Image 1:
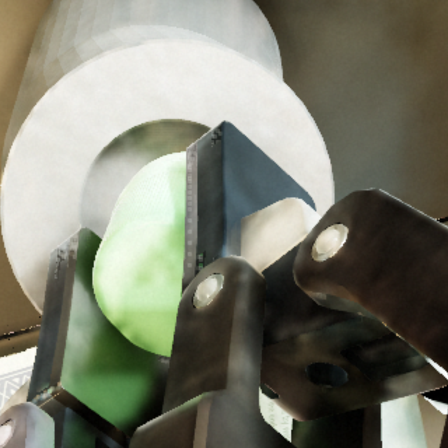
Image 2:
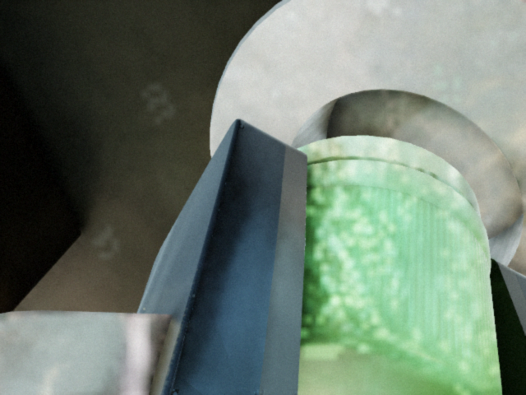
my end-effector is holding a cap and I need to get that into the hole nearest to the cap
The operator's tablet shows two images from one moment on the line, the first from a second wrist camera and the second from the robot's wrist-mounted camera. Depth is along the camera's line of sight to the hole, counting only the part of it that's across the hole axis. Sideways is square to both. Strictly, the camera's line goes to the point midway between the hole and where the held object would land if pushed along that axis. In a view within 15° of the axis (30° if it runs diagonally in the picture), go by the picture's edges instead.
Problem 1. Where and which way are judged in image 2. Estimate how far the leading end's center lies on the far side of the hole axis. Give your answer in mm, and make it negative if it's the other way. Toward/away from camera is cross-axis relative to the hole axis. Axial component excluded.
-3
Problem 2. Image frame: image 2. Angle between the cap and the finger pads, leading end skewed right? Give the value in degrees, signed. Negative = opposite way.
0.5
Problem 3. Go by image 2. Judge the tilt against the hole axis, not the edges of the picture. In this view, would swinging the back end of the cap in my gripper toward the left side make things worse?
No
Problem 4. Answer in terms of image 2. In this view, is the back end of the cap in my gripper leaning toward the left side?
No
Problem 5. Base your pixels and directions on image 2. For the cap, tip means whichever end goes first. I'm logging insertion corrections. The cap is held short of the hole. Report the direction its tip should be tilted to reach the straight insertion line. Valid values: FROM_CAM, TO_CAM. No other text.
FROM_CAM
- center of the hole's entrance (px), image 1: (169,208)
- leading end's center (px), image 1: (195,220)
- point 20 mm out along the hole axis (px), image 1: (185,235)
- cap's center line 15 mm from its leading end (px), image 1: (181,265)
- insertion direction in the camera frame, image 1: [-0.08, -0.23, 0.97]
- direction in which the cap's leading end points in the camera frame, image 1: [0.20, -0.47, 0.86]
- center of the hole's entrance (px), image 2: (391,205)
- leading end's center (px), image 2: (362,220)
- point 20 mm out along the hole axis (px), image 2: (325,301)
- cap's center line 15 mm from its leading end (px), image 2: (352,336)
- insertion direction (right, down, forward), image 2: [0.50, -0.48, 0.72]
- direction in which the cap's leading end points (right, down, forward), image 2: [0.19, -0.70, 0.69]
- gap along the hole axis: 9 mm
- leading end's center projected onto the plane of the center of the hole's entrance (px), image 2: (389,183)
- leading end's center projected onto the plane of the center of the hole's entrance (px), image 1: (187,209)
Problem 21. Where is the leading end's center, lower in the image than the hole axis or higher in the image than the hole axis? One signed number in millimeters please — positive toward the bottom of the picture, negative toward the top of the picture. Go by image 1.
0
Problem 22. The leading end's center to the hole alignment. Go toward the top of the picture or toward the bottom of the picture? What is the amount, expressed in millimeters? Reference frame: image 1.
0 mm
